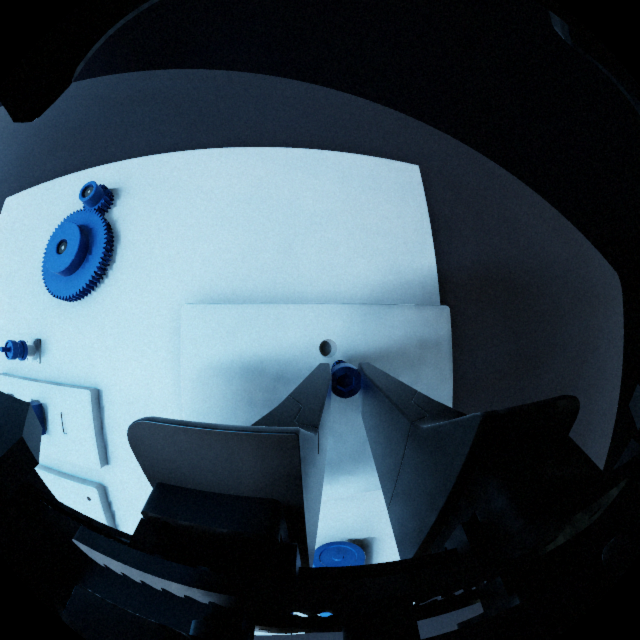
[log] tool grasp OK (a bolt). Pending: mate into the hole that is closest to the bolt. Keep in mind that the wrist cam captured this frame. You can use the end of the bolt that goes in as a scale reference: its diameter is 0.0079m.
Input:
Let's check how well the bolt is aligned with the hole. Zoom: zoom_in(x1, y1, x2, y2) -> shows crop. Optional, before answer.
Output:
zoom_in(310, 310, 410, 410)
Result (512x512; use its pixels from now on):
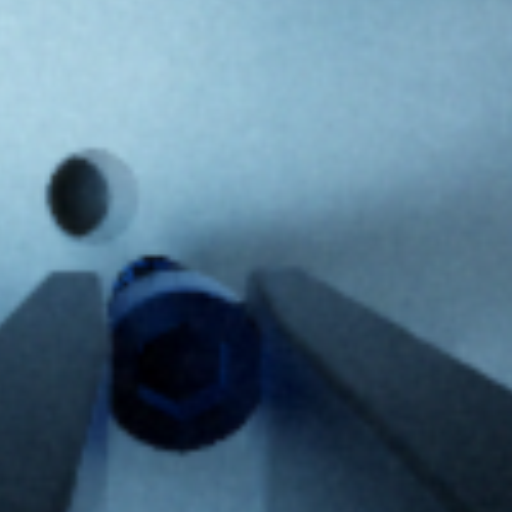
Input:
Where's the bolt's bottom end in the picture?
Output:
[153, 297]
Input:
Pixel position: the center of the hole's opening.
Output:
[94, 195]
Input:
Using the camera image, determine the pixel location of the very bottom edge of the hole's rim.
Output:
[94, 242]
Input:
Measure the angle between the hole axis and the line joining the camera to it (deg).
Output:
11.1°
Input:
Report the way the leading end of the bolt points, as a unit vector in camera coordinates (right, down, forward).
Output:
[-0.01, -0.02, 1.00]
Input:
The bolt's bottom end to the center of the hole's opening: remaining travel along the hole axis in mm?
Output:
Can't tell exactly from nearly end-on: about 1 to 16 mm. A side view would help.
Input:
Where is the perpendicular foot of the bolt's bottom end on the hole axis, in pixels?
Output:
[113, 194]
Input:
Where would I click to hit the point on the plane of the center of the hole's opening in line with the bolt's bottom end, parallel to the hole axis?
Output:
[131, 291]
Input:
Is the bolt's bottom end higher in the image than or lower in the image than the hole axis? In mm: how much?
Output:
lower, 9.4 mm
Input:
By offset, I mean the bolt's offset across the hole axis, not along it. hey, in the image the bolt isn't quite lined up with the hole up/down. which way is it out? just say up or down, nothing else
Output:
down
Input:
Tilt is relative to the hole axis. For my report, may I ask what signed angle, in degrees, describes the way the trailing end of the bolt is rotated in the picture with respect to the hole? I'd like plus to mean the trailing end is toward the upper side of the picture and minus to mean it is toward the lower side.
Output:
-7.8°
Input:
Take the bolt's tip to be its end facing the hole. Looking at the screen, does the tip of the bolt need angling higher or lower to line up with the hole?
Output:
Lower
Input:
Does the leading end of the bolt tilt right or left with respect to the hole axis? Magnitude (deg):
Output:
right, 8.9°
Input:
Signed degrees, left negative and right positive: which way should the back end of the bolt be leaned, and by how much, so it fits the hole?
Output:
+8.9°
